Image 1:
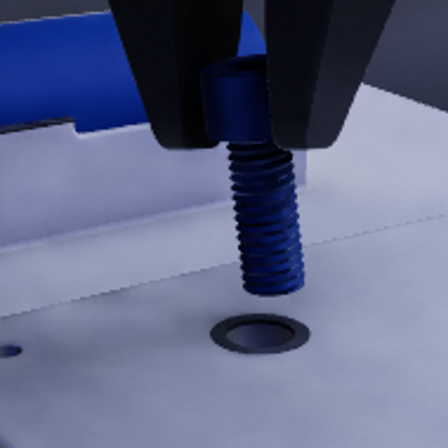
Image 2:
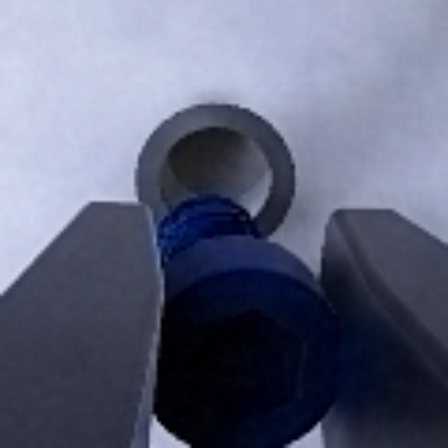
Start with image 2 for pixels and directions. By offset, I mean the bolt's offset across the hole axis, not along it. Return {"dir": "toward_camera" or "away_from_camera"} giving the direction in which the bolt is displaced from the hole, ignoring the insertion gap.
{"dir": "away_from_camera"}
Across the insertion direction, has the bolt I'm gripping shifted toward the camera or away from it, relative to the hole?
It has shifted away from the camera.
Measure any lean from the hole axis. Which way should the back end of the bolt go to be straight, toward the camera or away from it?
Away from the camera, by 2.7°.
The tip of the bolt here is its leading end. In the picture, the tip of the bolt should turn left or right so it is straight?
right
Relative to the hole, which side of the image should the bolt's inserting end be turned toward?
Right
